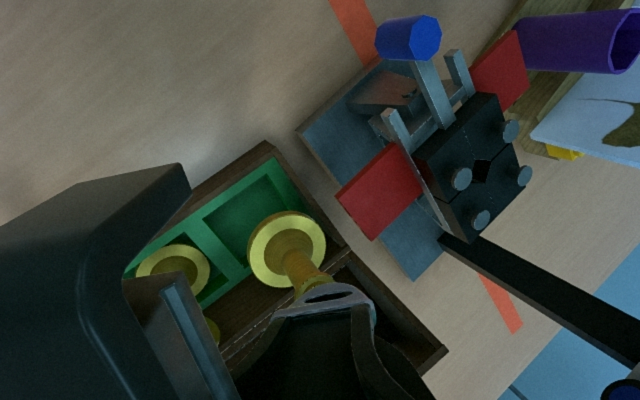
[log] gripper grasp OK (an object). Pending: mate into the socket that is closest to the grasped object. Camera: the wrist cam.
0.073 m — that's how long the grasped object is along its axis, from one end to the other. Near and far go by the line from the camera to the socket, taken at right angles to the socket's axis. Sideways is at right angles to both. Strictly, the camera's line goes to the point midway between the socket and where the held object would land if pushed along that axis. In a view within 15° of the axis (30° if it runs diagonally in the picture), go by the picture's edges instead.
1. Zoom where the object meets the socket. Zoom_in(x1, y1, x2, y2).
zoom_in(160, 130, 380, 350)
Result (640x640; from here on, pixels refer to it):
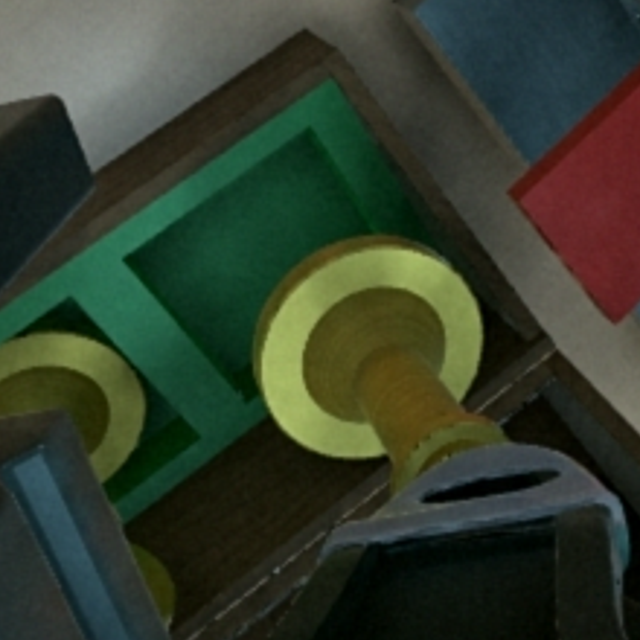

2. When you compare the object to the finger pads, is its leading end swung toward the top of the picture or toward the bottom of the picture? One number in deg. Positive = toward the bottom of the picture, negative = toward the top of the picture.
0

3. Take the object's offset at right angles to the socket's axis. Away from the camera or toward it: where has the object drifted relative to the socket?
Away from it

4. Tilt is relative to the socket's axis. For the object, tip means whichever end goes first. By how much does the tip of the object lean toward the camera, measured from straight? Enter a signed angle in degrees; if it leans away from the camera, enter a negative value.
-6°

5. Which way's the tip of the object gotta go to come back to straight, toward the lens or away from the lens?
Toward

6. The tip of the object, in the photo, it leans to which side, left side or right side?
right
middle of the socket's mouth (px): (277, 269)
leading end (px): (365, 341)
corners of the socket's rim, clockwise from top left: (119, 258), (310, 123), (412, 279), (246, 405)
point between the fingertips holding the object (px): (505, 504)
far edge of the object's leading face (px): (422, 416)
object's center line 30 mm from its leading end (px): (421, 425)
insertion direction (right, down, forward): [-0.44, -0.35, 0.83]
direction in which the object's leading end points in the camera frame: [-0.36, -0.30, 0.88]
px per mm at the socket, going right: 5.1
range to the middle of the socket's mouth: 21.2 cm
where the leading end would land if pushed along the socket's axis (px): (305, 265)
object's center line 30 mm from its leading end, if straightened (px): (438, 431)
